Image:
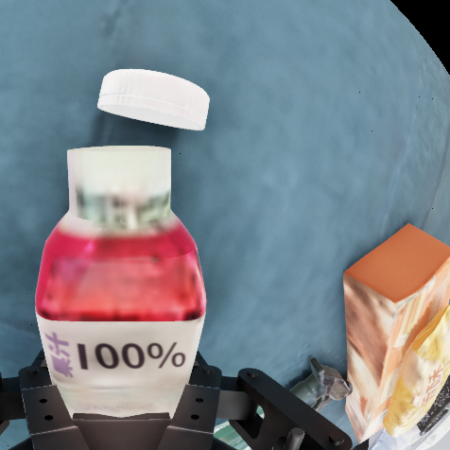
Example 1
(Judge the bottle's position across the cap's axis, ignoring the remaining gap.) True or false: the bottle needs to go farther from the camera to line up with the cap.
True
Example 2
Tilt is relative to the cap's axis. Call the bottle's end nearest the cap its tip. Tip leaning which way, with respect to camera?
Toward the camera.
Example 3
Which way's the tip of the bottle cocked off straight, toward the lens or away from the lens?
Toward
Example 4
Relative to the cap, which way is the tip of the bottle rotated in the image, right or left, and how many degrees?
Left, 11 degrees
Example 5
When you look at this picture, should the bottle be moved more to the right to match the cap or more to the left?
right
